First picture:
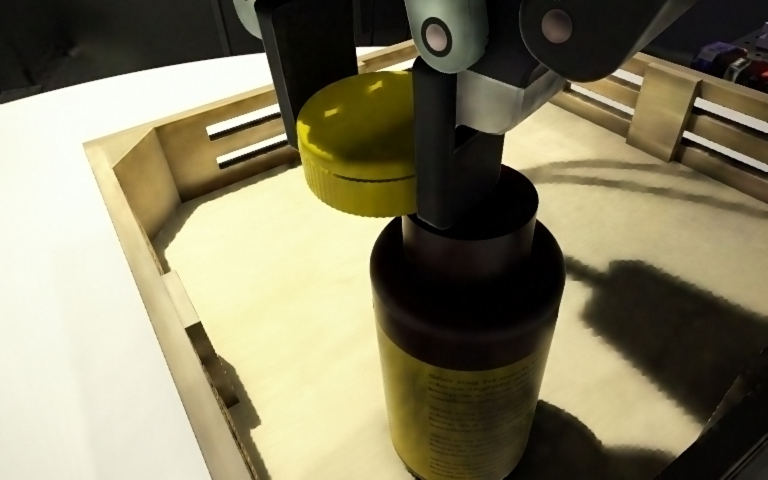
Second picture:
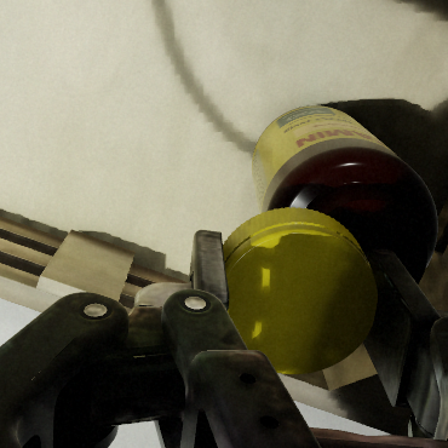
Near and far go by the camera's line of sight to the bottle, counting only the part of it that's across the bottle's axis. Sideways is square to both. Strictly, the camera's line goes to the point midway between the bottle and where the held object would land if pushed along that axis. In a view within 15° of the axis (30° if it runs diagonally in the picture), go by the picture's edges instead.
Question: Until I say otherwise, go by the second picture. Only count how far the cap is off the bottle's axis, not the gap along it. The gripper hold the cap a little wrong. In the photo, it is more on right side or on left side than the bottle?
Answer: Left side
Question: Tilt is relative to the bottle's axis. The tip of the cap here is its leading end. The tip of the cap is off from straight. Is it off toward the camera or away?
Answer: toward
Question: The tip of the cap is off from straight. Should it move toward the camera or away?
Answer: away
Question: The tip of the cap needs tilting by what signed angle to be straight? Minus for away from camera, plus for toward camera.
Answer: -3.9°
